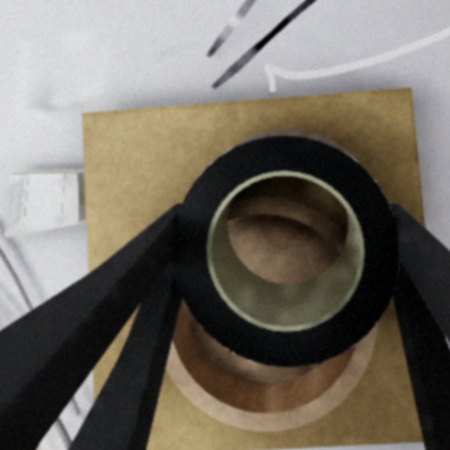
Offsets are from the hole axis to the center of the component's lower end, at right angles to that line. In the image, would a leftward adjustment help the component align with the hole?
Yes
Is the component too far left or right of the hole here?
right
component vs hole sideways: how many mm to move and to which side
3.8 mm, left
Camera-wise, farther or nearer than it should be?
Nearer
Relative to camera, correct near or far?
Far
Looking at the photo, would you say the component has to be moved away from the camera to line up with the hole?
Yes
